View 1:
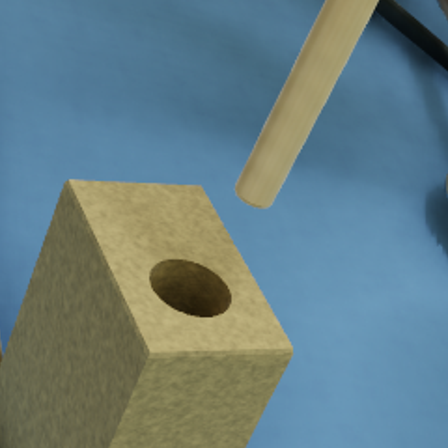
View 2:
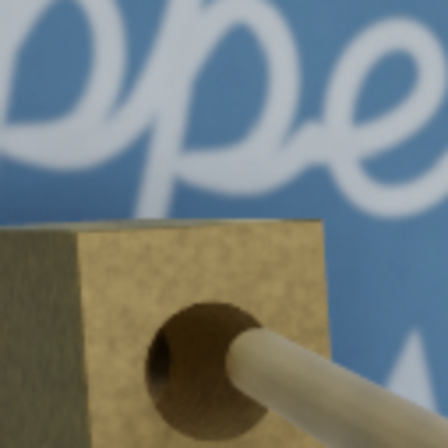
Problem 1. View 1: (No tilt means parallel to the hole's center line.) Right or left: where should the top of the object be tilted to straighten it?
left

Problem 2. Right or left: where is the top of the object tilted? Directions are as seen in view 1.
right

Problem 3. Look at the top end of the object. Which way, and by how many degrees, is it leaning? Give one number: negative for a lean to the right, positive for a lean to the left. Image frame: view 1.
-2°

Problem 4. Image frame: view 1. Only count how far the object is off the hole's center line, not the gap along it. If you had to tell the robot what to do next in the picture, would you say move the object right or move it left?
I'd say move it left.

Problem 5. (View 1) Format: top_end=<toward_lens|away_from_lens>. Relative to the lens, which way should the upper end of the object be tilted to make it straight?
top_end=toward_lens
